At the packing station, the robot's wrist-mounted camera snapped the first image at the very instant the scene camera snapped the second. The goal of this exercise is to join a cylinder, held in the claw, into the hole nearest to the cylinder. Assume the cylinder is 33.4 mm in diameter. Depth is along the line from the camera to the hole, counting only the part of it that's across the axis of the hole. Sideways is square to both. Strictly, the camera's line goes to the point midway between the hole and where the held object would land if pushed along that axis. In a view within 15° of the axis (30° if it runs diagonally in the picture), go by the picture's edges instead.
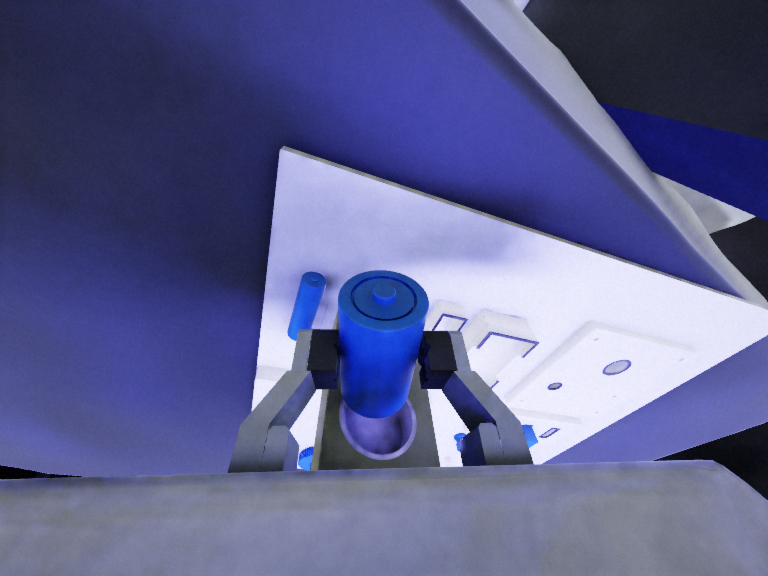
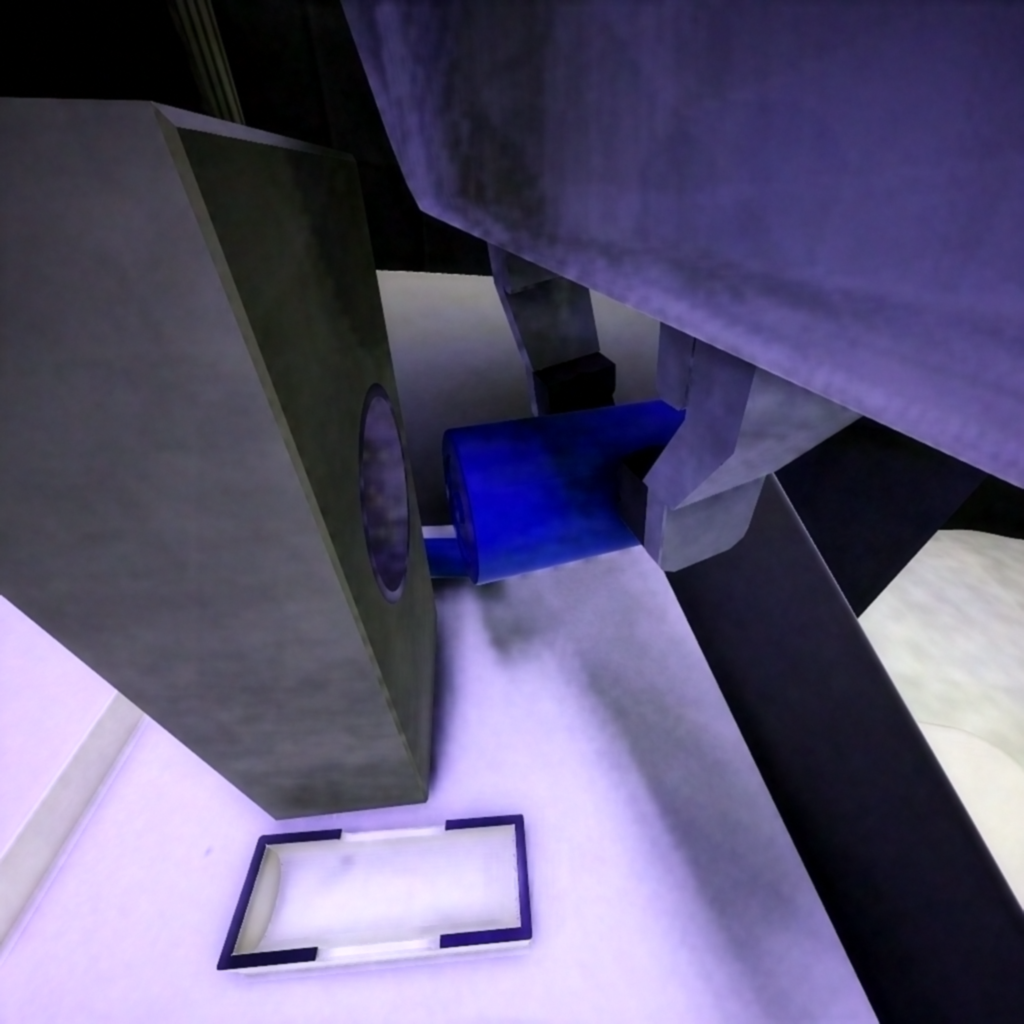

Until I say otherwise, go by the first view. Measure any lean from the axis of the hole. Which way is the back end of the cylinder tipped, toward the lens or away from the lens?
Toward the lens

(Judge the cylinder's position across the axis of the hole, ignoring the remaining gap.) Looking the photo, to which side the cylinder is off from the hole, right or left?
Left

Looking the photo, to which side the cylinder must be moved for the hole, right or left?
Right

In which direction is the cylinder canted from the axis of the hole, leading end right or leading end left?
right

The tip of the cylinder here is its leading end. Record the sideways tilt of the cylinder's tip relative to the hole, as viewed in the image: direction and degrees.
Right, 11°

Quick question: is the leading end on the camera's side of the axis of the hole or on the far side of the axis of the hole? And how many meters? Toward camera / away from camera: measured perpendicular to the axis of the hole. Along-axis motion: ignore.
0.0050 m to the far side

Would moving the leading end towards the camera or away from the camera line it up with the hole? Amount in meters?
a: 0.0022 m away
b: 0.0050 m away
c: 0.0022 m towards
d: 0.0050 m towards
d
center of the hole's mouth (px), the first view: (379, 414)
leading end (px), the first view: (375, 385)
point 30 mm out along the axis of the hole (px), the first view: (398, 381)
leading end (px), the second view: (456, 509)
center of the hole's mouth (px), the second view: (390, 495)
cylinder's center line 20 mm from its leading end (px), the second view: (543, 492)
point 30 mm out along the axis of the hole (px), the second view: (547, 486)
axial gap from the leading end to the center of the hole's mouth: 0.0116 m
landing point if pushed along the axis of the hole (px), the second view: (400, 512)
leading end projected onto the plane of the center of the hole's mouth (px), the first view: (368, 397)
